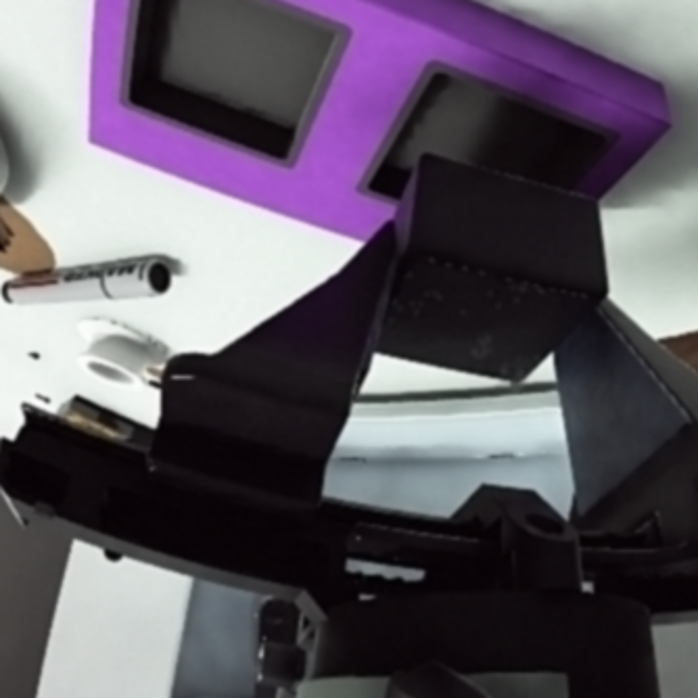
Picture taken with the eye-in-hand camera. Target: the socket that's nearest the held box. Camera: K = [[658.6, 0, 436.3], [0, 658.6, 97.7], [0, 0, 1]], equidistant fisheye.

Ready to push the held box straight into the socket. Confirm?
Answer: No. Tilt the held box's back end 3 deg away from the viewer, pivoting on its leading end. Twist it 6 deg clockwise, as seen from its back end. Move the held box 8.2 mm toward the viewer. Then slide it straight in.
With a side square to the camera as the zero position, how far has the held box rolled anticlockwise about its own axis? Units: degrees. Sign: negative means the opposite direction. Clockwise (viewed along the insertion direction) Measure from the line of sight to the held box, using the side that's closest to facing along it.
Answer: -19
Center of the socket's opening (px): [481, 165]
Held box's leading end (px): [479, 232]
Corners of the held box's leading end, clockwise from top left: [422, 147], [601, 197], [523, 297], [372, 260]
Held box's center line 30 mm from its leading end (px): [475, 327]
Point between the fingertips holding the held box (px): [479, 248]
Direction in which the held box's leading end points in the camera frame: [0.08, -0.64, 0.77]
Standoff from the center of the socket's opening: 17.0 mm
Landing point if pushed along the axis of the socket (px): [481, 184]
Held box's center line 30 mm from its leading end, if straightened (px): [474, 330]
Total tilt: 3 deg
